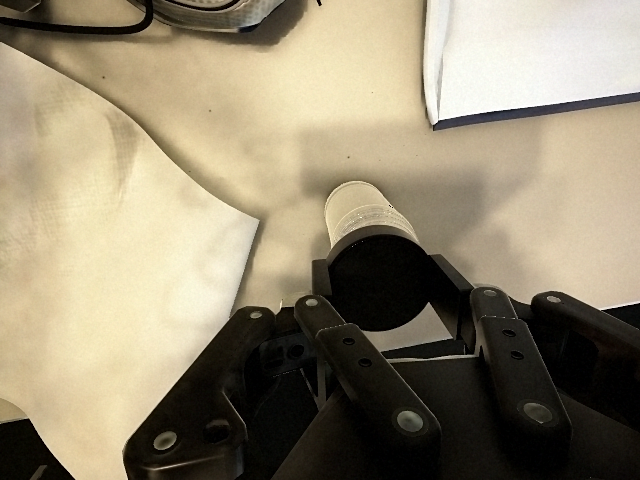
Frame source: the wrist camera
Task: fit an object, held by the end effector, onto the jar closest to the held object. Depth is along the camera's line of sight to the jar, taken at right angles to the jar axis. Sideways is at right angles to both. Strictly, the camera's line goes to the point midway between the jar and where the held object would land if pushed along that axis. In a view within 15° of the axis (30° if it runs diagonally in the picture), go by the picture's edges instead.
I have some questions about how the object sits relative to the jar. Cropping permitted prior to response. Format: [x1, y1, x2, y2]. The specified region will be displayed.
[270, 210, 440, 380]
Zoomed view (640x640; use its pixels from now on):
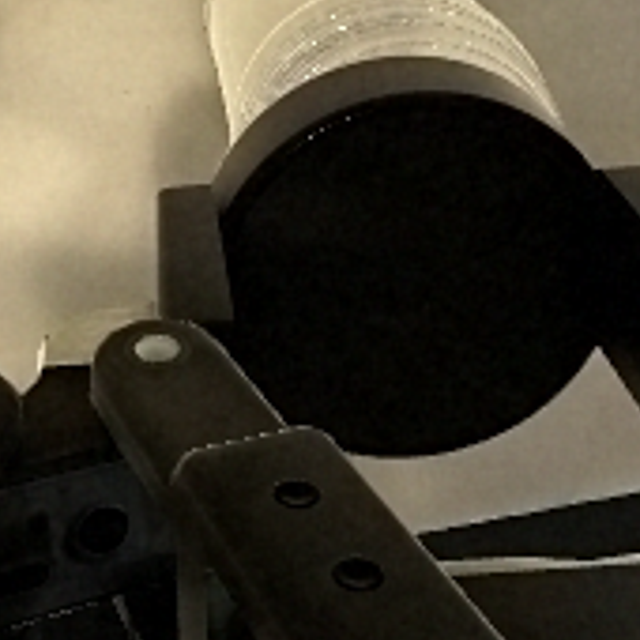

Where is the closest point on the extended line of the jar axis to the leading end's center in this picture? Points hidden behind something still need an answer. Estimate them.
(440, 239)

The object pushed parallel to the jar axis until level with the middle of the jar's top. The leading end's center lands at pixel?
(374, 191)

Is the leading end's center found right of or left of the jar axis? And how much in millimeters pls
5.1 mm left

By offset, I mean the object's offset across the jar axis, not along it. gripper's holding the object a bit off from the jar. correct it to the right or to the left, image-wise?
to the right

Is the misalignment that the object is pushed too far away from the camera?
No

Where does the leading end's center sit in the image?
(394, 238)

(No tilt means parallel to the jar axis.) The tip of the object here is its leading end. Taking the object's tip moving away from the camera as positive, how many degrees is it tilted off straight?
-3°

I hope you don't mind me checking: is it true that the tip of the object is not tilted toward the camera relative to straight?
No

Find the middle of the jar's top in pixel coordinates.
(416, 192)

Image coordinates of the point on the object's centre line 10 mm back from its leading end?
(410, 276)

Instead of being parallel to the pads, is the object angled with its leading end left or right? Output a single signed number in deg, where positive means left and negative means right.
0

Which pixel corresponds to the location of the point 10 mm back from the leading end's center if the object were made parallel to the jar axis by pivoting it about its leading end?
(410, 273)
